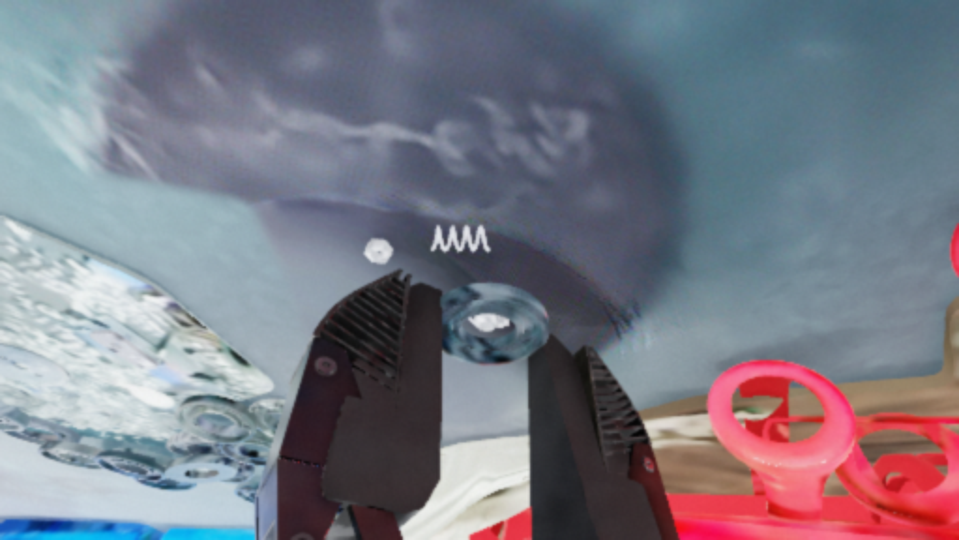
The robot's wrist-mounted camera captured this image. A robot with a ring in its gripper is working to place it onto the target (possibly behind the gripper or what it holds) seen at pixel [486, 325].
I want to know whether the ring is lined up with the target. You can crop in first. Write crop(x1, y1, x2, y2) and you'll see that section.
crop(380, 220, 580, 420)
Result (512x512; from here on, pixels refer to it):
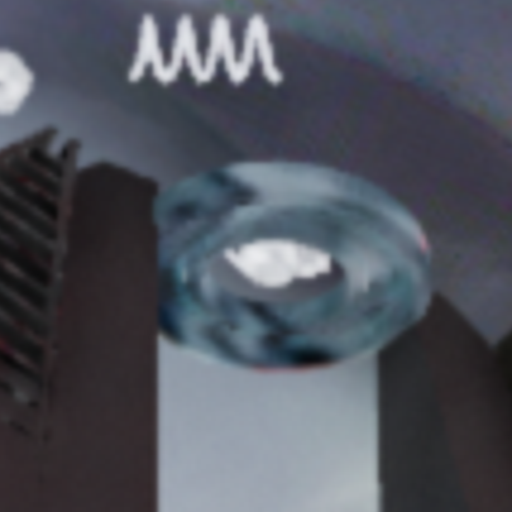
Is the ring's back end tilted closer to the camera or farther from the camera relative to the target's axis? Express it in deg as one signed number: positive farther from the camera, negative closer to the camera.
0.5
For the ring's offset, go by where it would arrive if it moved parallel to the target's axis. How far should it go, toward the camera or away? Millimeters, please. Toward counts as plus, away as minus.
-6 mm
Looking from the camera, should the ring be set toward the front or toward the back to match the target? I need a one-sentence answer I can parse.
It should be set toward the back.
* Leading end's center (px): [277, 261]
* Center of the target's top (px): [272, 270]
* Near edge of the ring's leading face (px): [280, 160]
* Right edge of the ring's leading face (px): [427, 266]
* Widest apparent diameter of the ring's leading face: 301 px
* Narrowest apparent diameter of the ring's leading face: 181 px
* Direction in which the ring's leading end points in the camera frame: [0.04, -0.72, 0.69]
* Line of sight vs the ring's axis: 53.3 deg
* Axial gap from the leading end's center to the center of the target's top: 3 mm
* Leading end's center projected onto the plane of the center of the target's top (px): [277, 247]
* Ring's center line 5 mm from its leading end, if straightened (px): [276, 287]
